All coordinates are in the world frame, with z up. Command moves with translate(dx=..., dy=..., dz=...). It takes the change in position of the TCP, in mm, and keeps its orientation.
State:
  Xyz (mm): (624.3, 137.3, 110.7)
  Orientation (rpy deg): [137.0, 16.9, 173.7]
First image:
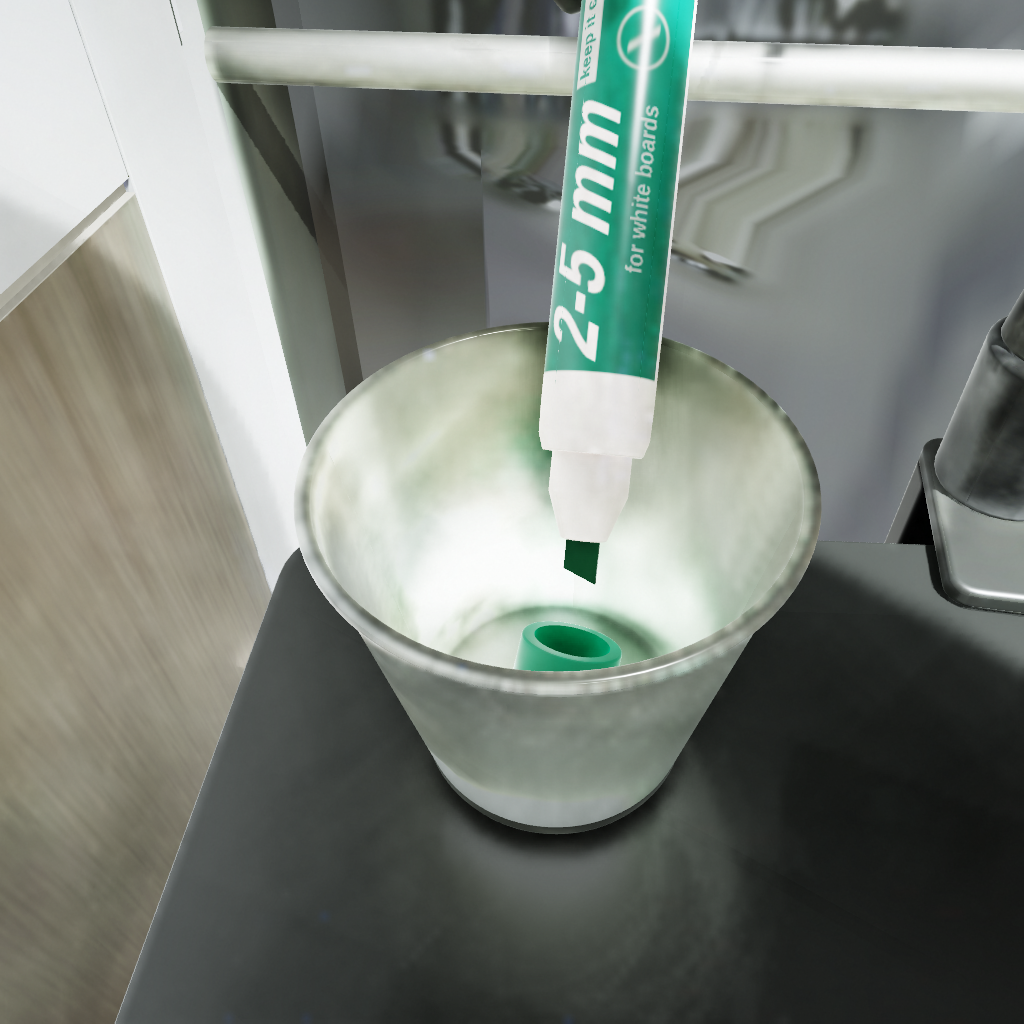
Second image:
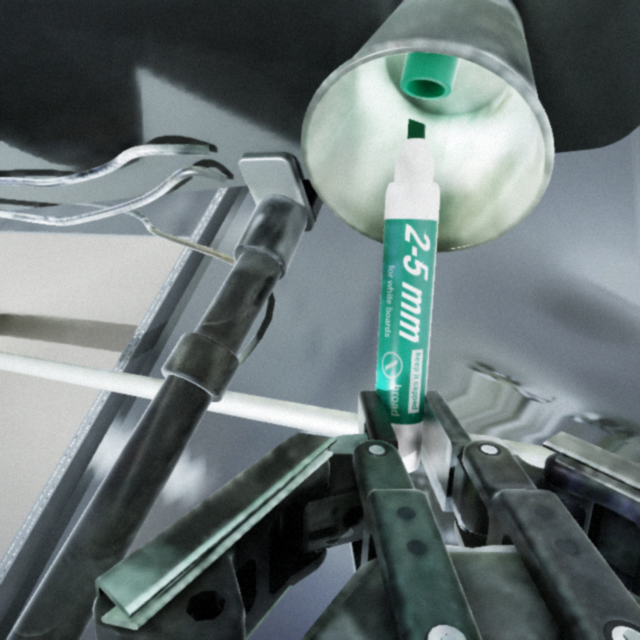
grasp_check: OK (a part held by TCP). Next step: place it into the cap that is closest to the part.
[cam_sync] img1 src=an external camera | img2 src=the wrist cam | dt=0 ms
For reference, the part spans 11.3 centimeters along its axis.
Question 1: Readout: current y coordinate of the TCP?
137.3 mm
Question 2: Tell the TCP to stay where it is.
translate(dx=0.0, dy=0.0, dz=0.0)
